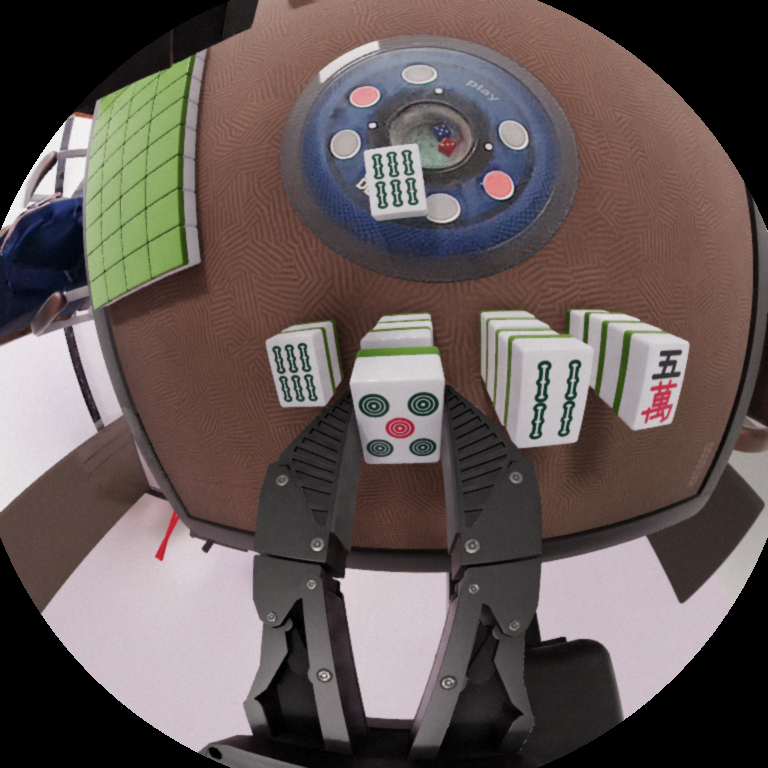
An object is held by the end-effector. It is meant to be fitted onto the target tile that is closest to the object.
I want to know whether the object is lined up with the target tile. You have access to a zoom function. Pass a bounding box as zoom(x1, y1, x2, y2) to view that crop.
zoom(310, 290, 480, 460)
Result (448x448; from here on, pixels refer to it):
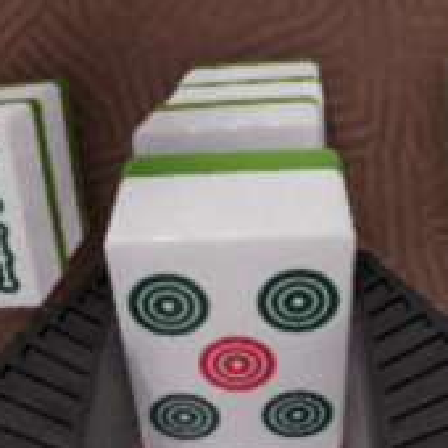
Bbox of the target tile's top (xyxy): [128, 119, 329, 360]
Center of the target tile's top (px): (234, 249)

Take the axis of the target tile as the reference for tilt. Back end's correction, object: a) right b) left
b
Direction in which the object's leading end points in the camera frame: [0.06, -0.59, 0.81]
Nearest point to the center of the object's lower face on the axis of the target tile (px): (229, 268)

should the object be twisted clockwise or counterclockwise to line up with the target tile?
counterclockwise

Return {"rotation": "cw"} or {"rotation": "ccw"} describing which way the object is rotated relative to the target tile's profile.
{"rotation": "cw"}
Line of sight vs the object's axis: 38°

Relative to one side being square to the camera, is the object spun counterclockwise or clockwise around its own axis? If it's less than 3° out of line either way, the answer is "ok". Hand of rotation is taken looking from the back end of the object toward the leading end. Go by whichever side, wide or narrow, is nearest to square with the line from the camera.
Counterclockwise
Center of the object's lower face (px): (238, 267)

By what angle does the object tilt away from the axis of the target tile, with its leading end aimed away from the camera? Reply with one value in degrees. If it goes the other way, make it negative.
-12

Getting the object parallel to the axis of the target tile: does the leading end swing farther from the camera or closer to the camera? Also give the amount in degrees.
Farther, 12°
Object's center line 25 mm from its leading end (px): (236, 364)
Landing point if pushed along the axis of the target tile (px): (242, 248)
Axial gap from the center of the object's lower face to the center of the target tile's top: 9.0 mm
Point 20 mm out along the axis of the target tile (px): (223, 294)
